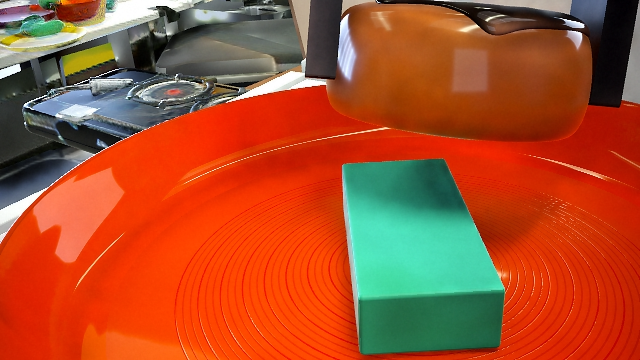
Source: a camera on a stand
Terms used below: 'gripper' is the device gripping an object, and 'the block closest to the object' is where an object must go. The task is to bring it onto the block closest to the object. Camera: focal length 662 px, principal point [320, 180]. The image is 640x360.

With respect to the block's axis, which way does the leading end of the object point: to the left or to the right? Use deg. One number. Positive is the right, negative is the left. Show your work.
Leading end at [448, 119]
20 mm back along its center line: [459, 35]
If it were straight, that would be at [450, 38]
The difference has a component of 10.0 px to the right
At about 4.4 px/mm, that's 10.0 / 4.4 = 2.3 mm
Its tail end leans asin(2.3 / 20) = 7° that way, so its leading end points to the left
So: -7

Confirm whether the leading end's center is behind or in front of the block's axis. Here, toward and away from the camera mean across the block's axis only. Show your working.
Leading end at [448, 119], block at [409, 213]
Gap along the axis ≈ 15.2 mm
Pushed straight on, it lands at [446, 176]
Its miss has a component of 37.9 px away from the viewer
Scale that way ≈ 1.94 px/mm
Offset = 37.9 / 1.94 = 19.5 mm
So: Behind

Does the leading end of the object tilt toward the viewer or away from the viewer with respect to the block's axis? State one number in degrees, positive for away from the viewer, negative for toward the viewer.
-14
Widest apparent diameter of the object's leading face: 246 px
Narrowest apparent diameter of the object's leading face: 33 px
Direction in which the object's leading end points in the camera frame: [-0.09, 0.97, 0.24]
